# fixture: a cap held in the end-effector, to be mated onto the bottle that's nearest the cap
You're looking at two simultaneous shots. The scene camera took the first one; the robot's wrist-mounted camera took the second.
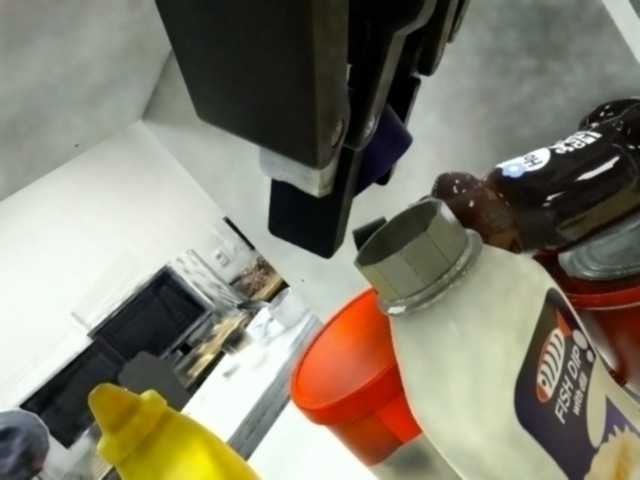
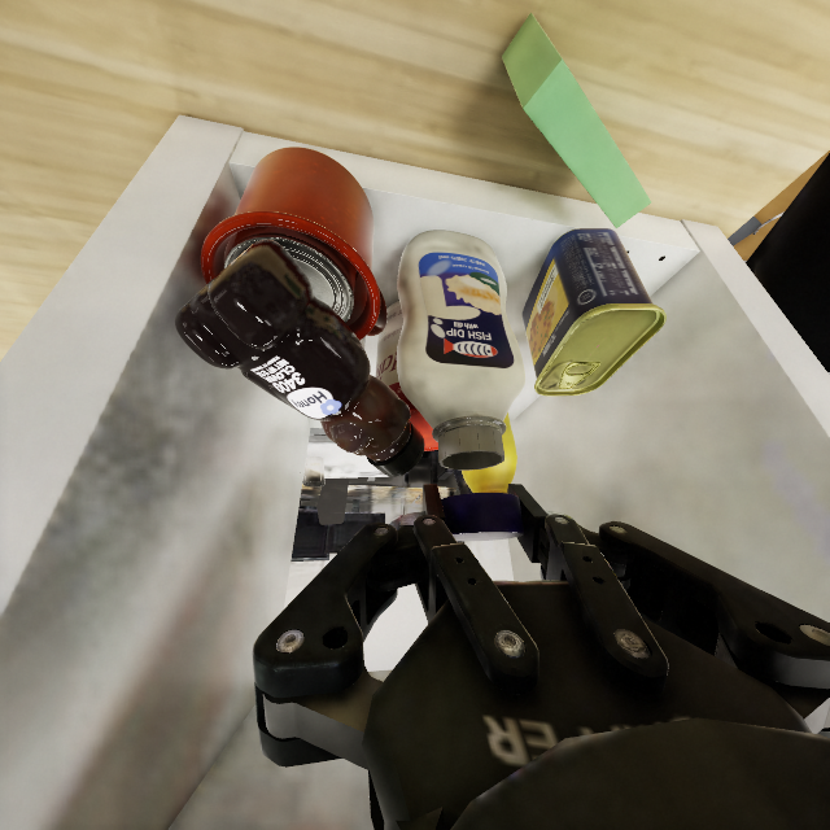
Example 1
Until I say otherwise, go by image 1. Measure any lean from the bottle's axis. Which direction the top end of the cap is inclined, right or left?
It is inclined to the right.

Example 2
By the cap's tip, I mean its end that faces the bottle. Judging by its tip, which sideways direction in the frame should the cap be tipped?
Right

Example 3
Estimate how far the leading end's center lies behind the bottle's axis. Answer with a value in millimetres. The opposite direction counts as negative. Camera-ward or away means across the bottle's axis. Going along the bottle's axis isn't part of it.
-1.2

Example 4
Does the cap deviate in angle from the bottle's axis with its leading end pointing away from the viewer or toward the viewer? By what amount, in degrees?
away, 0.5°

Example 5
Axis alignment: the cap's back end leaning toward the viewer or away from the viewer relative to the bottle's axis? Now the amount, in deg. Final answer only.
toward, 0.5°
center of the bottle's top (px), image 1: [396, 232]
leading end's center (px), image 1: [359, 179]
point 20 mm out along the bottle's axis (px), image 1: [357, 185]
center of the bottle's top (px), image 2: [471, 461]
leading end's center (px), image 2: [476, 501]
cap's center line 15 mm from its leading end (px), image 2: [479, 533]
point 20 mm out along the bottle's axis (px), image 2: [475, 499]
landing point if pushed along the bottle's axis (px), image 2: [472, 460]
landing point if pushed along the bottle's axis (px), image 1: [400, 230]

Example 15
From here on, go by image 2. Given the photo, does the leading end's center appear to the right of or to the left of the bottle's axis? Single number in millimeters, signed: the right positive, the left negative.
0.4
